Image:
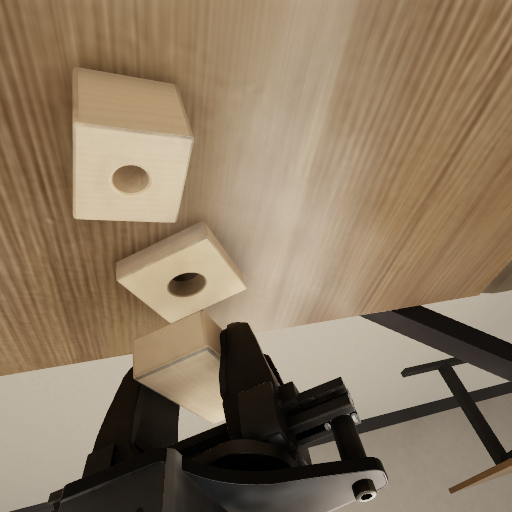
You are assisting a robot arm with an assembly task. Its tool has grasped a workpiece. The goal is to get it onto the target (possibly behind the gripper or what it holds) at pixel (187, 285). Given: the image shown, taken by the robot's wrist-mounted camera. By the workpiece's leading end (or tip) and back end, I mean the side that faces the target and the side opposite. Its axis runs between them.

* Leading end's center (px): (204, 356)
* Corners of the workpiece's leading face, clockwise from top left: (130, 339), (202, 306), (262, 369), (206, 393)
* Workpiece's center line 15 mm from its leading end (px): (210, 390)
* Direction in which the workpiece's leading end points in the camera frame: [-0.24, -0.70, 0.67]
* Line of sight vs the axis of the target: 53°
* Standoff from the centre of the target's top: 34 mm
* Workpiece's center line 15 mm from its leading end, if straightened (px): (212, 390)
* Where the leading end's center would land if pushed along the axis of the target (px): (190, 291)

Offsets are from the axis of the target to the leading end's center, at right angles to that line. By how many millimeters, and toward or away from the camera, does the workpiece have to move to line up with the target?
5 mm toward the camera.

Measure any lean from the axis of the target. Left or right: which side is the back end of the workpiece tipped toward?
Left

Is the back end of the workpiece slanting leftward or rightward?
It slants leftward.

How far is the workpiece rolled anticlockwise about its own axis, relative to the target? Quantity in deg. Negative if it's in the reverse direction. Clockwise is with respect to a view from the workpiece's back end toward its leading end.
1

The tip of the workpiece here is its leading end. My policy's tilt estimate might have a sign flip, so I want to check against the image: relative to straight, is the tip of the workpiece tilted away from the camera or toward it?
The tip is tilted away from the camera.

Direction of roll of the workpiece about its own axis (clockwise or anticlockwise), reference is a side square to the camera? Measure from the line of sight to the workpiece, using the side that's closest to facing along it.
Anticlockwise
